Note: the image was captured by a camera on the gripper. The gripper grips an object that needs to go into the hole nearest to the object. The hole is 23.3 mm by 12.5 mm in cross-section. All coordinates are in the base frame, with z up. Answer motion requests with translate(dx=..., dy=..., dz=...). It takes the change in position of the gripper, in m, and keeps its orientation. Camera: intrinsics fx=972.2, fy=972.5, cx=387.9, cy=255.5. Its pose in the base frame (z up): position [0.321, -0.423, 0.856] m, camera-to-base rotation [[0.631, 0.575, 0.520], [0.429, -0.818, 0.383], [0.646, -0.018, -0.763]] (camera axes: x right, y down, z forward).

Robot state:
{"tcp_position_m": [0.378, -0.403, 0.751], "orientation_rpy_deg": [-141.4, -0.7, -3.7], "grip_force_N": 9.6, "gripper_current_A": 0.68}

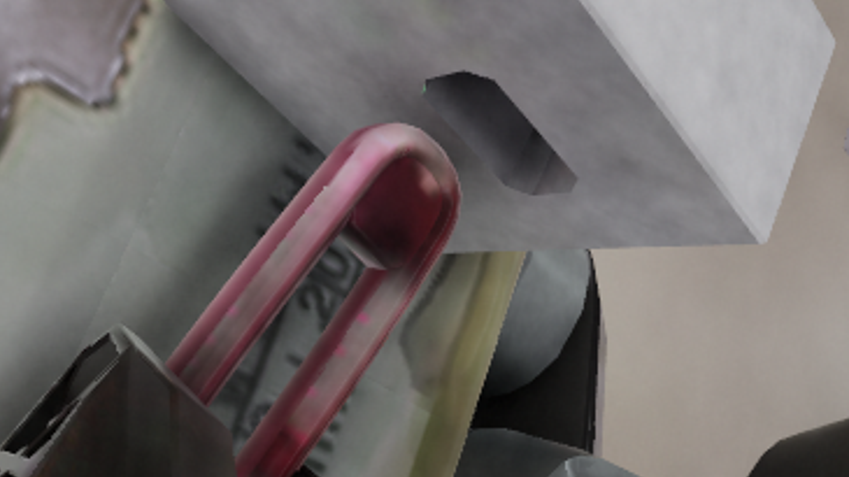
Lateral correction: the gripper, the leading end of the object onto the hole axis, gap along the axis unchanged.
translate(dx=0.004, dy=0.000, dz=0.007)

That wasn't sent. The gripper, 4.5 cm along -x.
translate(dx=-0.045, dy=0.000, dz=0.000)
